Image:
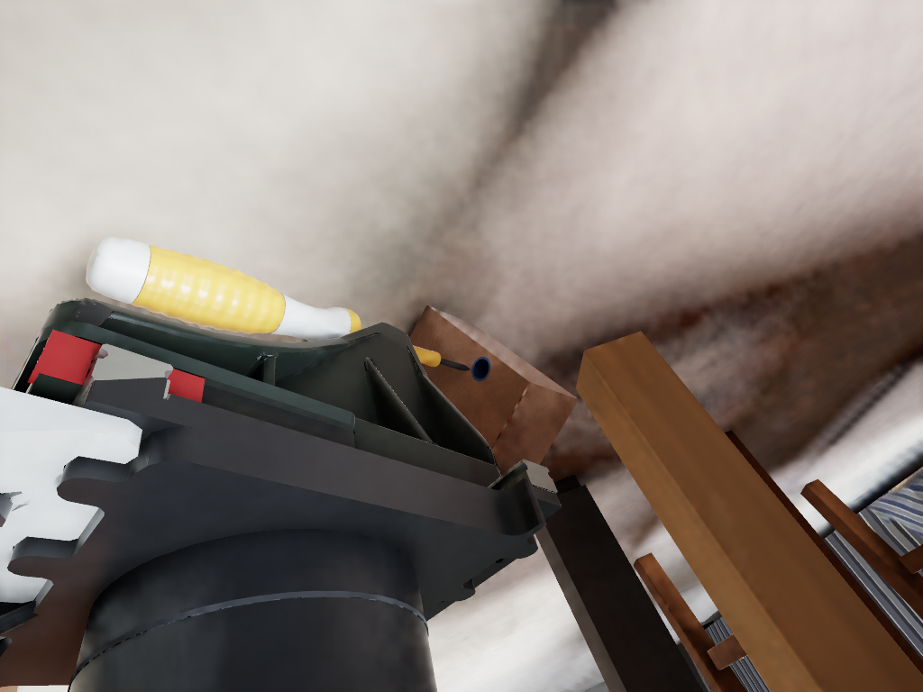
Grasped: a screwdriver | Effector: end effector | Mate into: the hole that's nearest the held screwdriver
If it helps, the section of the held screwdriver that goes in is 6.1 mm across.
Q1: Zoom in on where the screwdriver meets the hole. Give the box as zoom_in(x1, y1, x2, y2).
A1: zoom_in(400, 320, 510, 430)
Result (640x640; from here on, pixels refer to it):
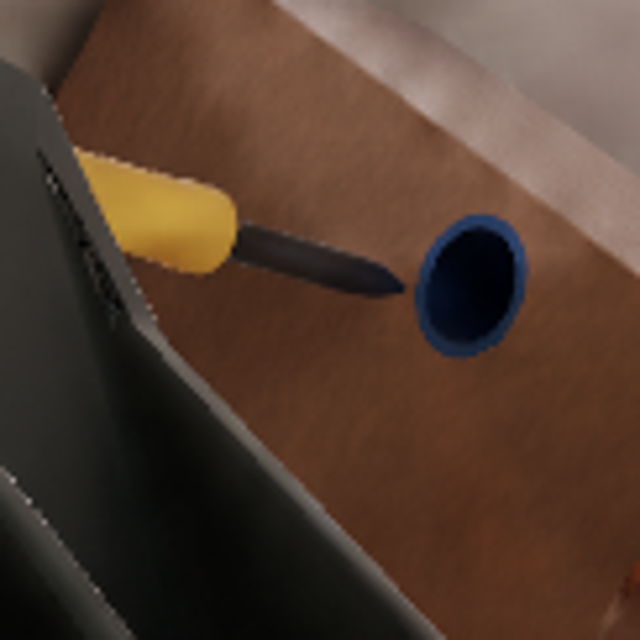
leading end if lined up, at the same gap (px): [428, 271]
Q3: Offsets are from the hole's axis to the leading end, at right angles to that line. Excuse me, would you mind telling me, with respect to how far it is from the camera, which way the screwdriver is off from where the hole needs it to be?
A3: Too far from the camera
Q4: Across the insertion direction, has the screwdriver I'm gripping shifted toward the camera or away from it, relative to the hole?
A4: It has shifted away from the camera.
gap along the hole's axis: 4.7 mm
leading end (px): [402, 288]
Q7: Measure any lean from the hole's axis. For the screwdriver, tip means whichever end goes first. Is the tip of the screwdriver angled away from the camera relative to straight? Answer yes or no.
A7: yes
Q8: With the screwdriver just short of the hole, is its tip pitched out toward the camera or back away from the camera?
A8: Back away from the camera
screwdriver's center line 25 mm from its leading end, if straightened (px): [157, 206]
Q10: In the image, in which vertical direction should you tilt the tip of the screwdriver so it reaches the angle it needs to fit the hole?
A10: Down
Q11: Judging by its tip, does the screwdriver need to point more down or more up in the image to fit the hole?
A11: down
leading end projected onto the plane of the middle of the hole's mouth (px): [444, 302]
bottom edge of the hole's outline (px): [451, 343]
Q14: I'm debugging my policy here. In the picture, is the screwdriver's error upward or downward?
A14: Downward
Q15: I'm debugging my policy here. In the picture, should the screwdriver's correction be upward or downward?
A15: Upward
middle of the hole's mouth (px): [470, 285]
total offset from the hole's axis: 2.7 mm
